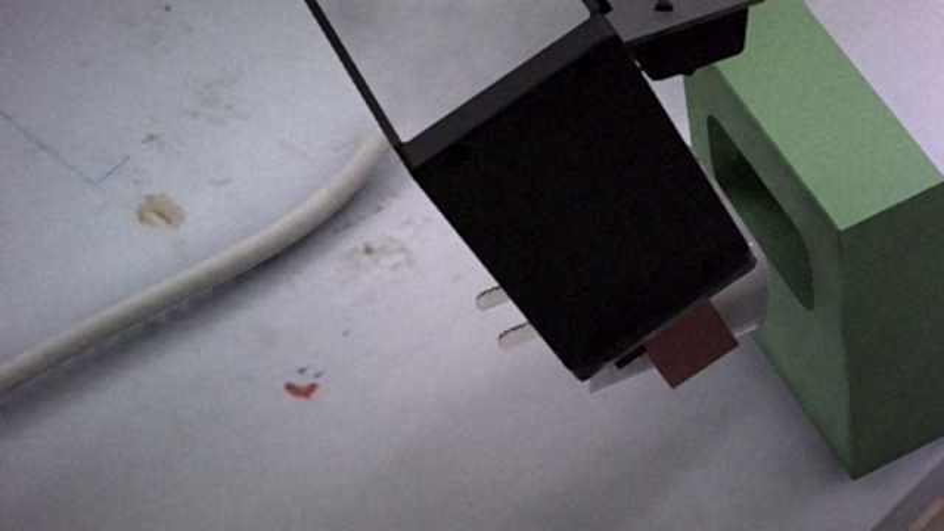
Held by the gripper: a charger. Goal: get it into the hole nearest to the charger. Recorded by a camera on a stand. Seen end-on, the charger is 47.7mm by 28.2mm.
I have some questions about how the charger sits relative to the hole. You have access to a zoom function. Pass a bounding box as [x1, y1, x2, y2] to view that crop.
[400, 0, 850, 450]
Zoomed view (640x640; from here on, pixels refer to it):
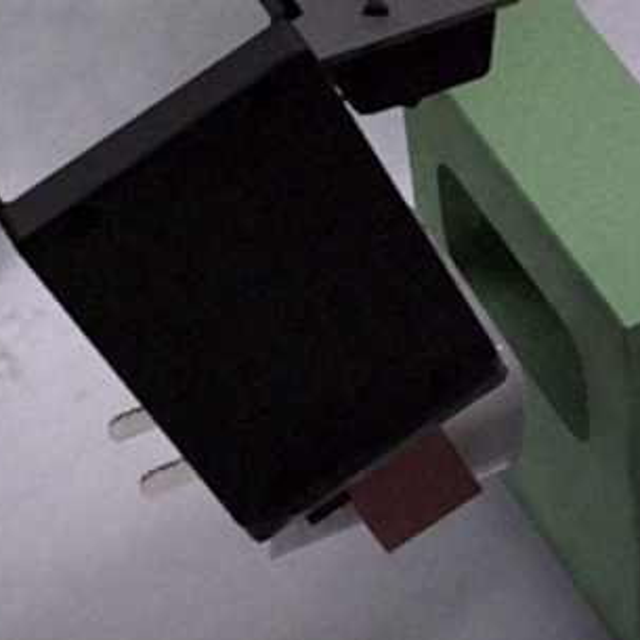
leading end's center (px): (465,327)
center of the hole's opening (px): (512,302)
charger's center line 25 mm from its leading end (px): (334,379)
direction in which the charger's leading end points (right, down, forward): [0.91, -0.36, 0.22]
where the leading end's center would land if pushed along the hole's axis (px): (512,304)
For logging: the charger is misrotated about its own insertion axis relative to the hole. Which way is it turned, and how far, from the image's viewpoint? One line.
clockwise 2 degrees
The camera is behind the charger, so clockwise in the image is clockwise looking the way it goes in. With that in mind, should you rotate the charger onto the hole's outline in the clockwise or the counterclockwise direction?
Rotate it in the counterclockwise direction.
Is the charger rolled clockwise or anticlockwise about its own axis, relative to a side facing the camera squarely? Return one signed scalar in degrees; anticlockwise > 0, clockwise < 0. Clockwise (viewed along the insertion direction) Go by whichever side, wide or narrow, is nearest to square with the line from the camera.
+34
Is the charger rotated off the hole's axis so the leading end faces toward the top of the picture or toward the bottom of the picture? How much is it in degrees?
down, 4°
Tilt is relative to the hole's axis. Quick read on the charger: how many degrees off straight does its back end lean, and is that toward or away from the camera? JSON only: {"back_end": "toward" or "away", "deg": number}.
{"back_end": "toward", "deg": 4}
